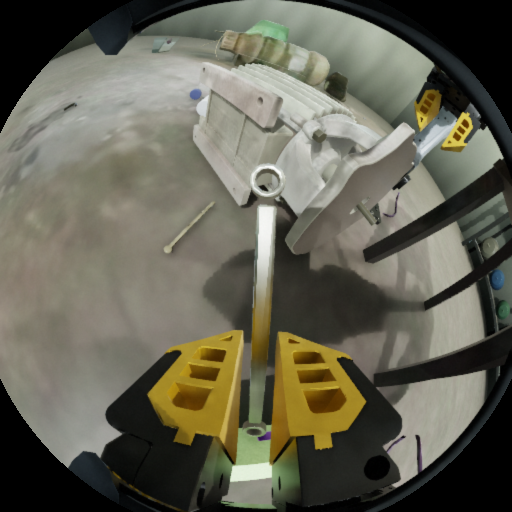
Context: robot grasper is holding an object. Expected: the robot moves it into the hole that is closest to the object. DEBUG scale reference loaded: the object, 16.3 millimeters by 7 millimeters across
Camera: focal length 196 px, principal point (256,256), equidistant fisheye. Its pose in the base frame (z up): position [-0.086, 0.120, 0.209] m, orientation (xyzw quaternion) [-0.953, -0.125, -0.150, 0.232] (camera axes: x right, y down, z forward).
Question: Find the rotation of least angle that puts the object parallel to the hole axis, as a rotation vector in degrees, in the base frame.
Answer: [0, 0, 0]
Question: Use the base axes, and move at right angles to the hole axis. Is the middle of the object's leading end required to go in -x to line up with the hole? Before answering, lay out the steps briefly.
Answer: Move right ≈ 11.0 mm, along [0.91, 0.05, 0.42]
Move away from the camera ≈ 6.3 mm, along [0.31, 0.60, -0.74]
x: 11.0 × 0.91 + 6.3 × 0.31 = 12.0 mm
Answer: no
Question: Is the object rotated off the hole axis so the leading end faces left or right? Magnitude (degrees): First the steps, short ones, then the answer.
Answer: Leading end at (254,434)
50 mm back along its center line: (257,392)
If it were straight, that would be at (257,392)
The difference has a component of 0.8 px left
At about 1.78 px/mm, that's 0.8 / 1.78 = 0.4 mm
Its rear end leans asin(0.4 / 50) = 0° that way
Answer: 0 deg
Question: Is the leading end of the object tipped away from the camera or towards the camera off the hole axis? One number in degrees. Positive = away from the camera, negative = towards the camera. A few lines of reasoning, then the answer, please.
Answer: Leading end at (254,434)
50 mm back along its center line: (257,392)
If it were straight, that would be at (257,392)
The difference has a component of 0.3 px away from the camera
At about 1.22 px/mm, that's 0.3 / 1.22 = 0.2 mm
Its rear end leans asin(0.2 / 50) = 0° that way
Answer: 0
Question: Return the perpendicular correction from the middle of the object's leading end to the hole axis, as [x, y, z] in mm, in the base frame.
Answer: [11.9, 4.4, 0.0]
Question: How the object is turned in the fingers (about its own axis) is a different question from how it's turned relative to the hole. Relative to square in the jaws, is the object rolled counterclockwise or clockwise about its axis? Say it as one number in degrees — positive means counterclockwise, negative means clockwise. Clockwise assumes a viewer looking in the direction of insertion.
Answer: 0
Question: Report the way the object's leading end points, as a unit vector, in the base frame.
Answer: [0.30, -0.80, -0.52]
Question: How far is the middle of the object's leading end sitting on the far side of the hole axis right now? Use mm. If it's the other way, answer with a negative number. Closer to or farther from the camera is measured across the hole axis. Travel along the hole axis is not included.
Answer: -6.3
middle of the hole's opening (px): (268,435)
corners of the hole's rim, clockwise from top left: (257,433), (278,430), (281,437), (258,440)
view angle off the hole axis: 30 deg
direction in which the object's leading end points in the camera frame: [-0.04, 0.99, 0.13]
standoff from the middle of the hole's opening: 10.6 mm
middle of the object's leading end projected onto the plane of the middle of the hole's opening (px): (253,440)
